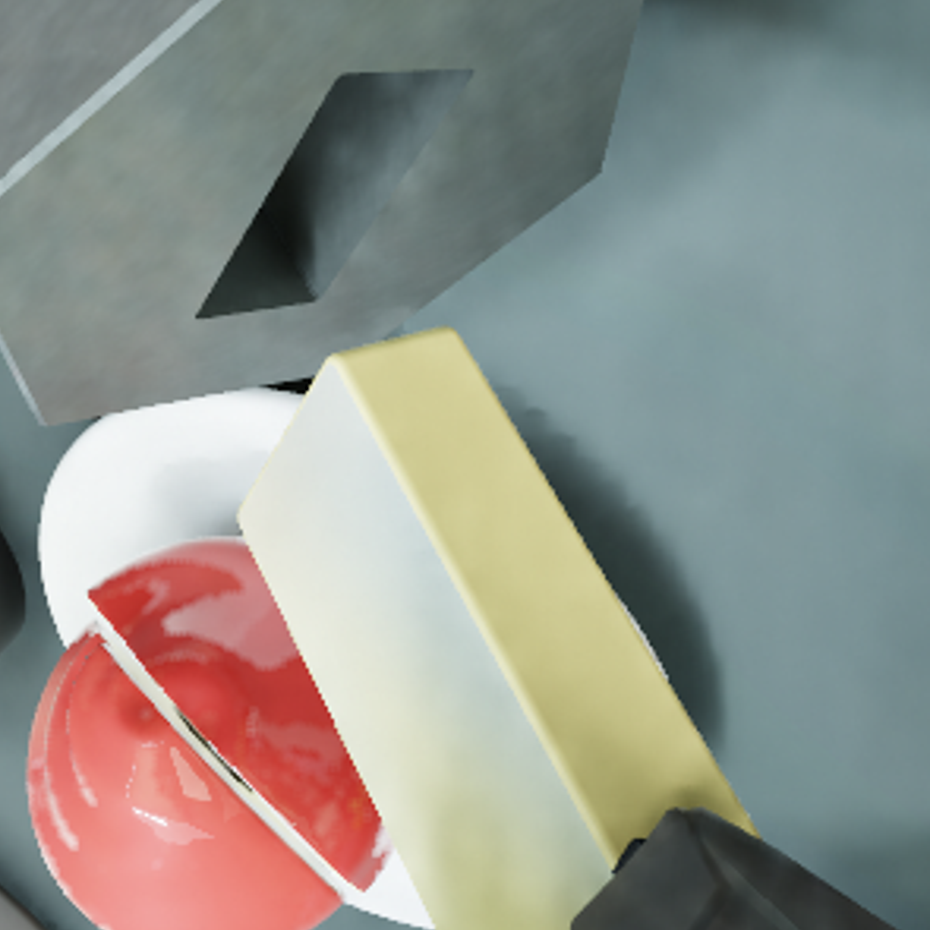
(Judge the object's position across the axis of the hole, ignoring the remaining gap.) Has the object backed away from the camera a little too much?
Yes
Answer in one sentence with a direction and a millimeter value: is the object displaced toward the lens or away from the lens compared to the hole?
It is displaced 11 mm away from the lens.
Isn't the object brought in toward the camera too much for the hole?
No
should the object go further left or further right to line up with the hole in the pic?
further right
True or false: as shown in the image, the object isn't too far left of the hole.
False
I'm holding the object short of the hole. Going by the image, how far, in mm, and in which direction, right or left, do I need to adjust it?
8 mm, right
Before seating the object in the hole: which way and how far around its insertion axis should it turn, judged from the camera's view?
clockwise 7.4°
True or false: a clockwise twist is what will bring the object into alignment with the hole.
True
